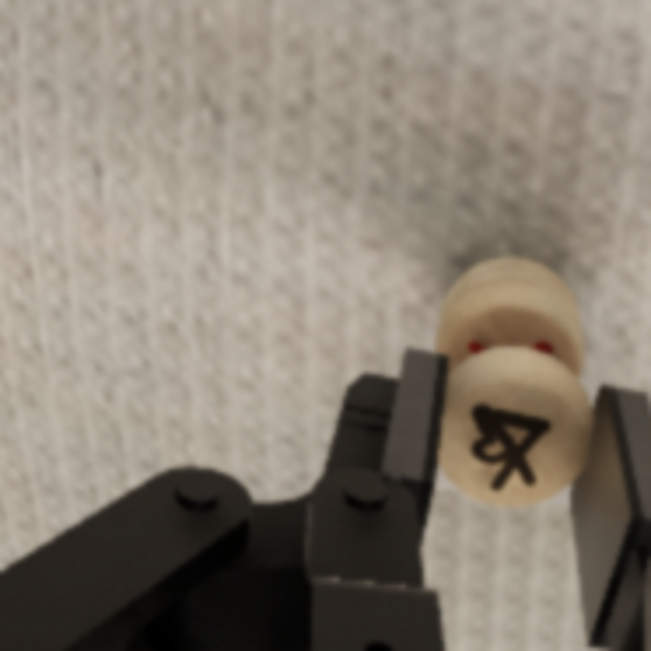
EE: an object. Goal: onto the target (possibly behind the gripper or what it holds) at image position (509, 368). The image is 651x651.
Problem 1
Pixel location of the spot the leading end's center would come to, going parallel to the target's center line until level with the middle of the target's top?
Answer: [510, 377]

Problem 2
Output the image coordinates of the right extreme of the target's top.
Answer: [581, 367]

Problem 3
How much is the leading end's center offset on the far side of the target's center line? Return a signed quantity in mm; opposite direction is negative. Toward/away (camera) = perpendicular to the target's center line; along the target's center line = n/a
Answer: 2

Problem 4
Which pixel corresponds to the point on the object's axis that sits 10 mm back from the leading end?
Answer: [511, 443]

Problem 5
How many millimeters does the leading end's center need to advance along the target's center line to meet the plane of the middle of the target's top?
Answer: 10 mm

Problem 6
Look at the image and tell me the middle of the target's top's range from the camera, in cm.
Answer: 18.1 cm

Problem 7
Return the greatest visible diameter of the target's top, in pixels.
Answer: 141

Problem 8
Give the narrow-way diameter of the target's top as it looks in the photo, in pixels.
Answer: 121

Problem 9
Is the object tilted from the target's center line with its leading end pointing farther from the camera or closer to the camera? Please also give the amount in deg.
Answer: 2° farther

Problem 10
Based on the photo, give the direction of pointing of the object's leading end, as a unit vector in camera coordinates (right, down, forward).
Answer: [-0.06, -0.45, 0.89]

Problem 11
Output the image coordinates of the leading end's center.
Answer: [511, 408]
